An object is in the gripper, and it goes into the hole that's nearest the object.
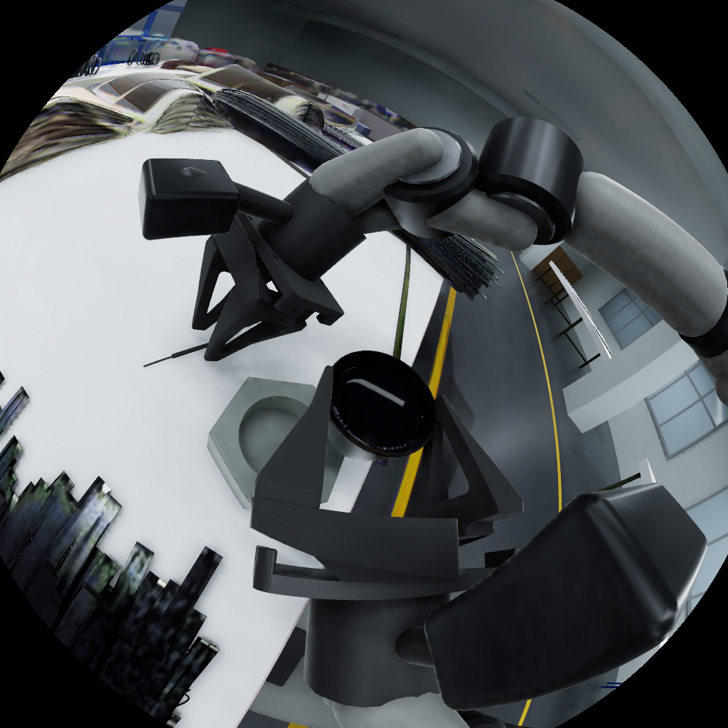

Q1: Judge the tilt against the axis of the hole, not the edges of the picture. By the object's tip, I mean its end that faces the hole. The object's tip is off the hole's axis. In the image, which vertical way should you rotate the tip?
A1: Up

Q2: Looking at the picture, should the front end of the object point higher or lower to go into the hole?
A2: higher
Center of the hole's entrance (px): [285, 438]
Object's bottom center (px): [359, 430]
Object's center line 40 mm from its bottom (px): [385, 397]
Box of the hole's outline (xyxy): [238, 396, 327, 485]
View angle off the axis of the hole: 24°
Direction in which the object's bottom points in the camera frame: [-0.36, 0.61, 0.71]
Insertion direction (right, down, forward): [-0.51, 0.51, 0.69]
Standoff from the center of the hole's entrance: 27.2 mm
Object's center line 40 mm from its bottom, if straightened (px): [396, 404]
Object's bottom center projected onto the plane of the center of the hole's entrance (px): [340, 442]
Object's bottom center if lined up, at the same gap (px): [298, 424]
